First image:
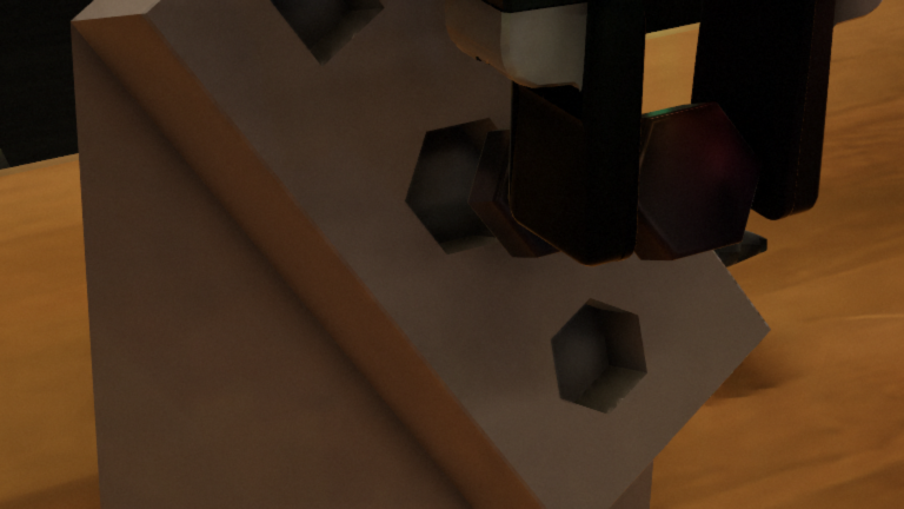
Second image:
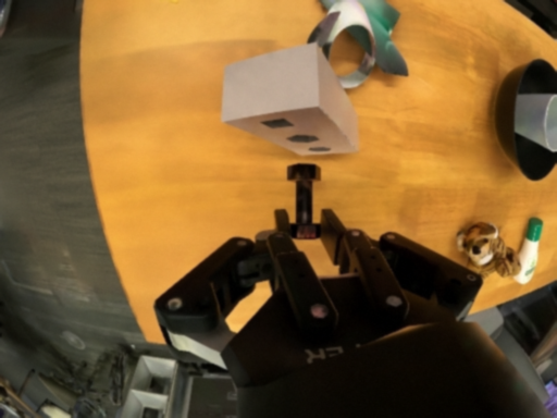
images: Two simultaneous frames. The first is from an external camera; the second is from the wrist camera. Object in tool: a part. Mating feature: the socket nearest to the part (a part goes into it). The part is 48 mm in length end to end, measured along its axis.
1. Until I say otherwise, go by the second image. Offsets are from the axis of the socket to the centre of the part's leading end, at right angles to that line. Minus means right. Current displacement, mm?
-0.8 mm

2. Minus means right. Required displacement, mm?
0.8 mm

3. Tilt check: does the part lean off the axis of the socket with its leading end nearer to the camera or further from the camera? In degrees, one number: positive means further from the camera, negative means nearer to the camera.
3

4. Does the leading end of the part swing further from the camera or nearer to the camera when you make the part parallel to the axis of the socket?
nearer

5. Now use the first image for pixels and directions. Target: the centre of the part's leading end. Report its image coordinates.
(527, 187)

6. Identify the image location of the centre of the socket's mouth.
(468, 186)

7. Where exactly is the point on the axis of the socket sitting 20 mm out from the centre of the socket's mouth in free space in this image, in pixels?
(529, 190)

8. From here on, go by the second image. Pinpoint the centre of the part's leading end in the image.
(304, 165)

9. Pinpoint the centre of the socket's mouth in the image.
(302, 139)

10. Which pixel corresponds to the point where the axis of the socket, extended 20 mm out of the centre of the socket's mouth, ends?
(303, 168)

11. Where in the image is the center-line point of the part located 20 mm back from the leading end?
(304, 195)

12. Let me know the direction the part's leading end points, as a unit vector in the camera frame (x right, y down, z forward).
[0.01, -1.00, 0.02]

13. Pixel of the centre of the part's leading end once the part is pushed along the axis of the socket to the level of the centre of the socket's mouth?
(304, 138)

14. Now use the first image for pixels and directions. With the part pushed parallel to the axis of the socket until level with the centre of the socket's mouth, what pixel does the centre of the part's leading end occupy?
(471, 183)

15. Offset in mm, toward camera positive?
-0.6 mm

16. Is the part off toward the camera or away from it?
away
